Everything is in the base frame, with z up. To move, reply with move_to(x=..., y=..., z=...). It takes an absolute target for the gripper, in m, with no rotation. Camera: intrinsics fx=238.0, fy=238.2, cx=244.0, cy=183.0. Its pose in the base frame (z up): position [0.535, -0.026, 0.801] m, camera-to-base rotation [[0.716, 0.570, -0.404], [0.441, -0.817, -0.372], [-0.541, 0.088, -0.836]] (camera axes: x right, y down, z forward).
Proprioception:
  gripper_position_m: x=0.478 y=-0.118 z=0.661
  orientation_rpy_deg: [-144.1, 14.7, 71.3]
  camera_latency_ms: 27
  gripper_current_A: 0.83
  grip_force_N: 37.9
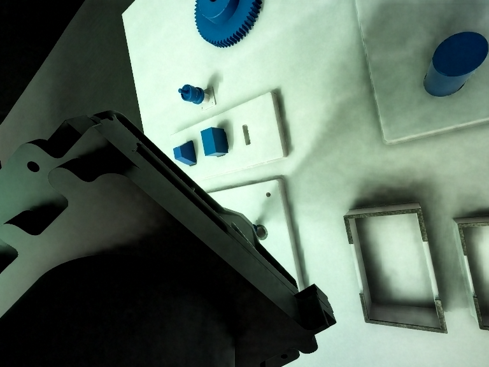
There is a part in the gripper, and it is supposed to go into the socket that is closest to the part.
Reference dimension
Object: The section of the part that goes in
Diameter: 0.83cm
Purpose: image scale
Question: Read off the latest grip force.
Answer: 37.9 N
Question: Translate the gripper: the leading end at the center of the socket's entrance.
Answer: move_to(x=0.484, y=-0.118, z=0.657)
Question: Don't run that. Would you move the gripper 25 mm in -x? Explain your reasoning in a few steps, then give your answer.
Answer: Now at x=0.478 y=-0.118 z=0.661
Move by x=-0.025 y=0.000 z=0.000
x: 0.478 - 0.025 = 0.453
y: -0.118 + 0.000 = -0.118
z: 0.661 + 0.000 = 0.661
Final answer: move_to(x=0.453, y=-0.118, z=0.661)
